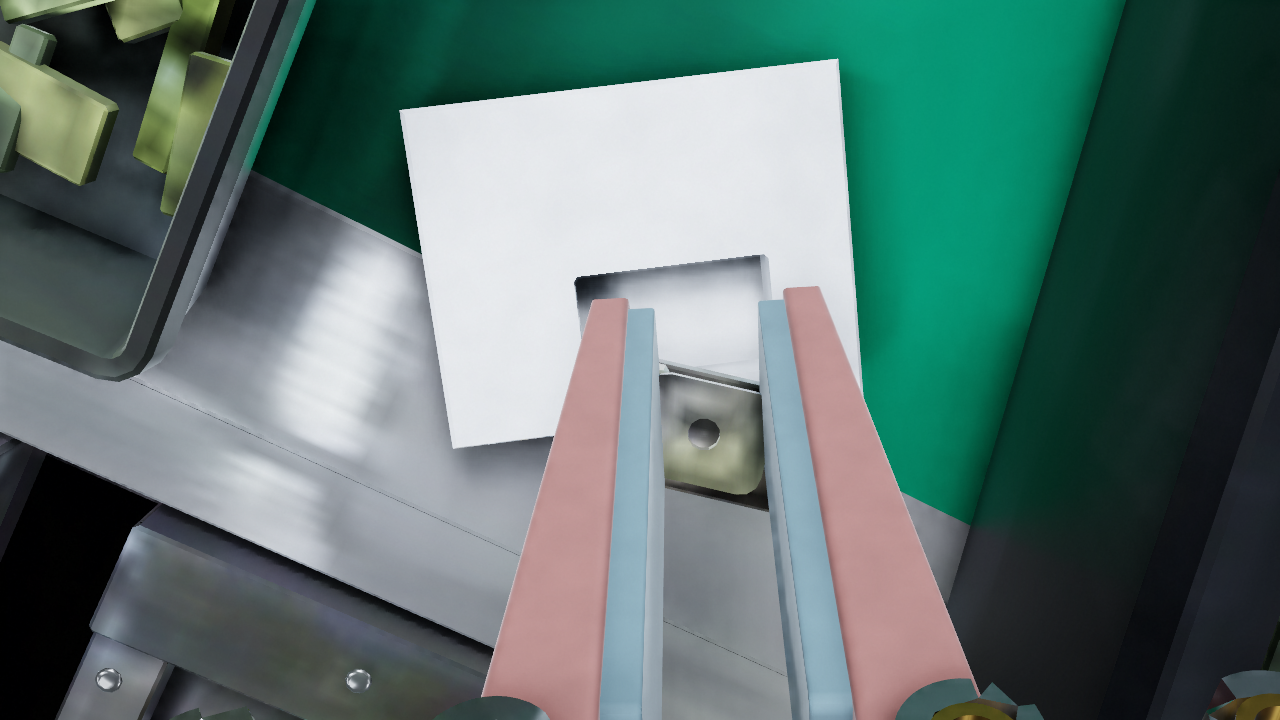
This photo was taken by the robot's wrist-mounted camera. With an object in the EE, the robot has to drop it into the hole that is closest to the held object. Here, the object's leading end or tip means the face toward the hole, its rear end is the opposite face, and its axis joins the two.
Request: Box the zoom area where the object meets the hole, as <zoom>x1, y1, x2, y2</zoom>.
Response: <zoom>490, 170, 860, 540</zoom>
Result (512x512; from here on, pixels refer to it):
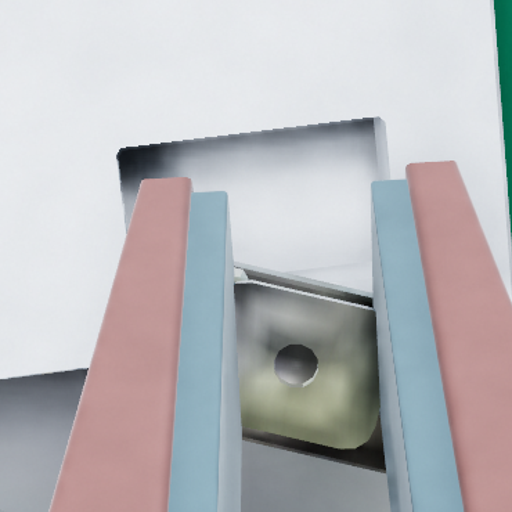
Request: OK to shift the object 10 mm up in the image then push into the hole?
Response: No. Tilt the object's rear end 7° right and 7° down in the image, pivoting on its leading end. Roll it 19° counterclockwise, as seen from its rear end. Then make that move, and guide it straight in.
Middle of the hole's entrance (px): x=259, y=212
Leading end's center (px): x=282, y=355
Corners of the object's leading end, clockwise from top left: x=161, y=244, x=441, y=308, x=402, y=467, x=125, y=402
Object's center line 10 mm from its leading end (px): x=280, y=373
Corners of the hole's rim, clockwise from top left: x=115, y=148, x=384, y=115, x=399, y=274, x=135, y=307
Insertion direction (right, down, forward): [-0.06, -0.21, 0.98]
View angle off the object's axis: 9°
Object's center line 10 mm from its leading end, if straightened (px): x=294, y=386
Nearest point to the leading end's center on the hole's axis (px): x=281, y=255
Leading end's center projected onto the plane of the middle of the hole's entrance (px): x=260, y=300
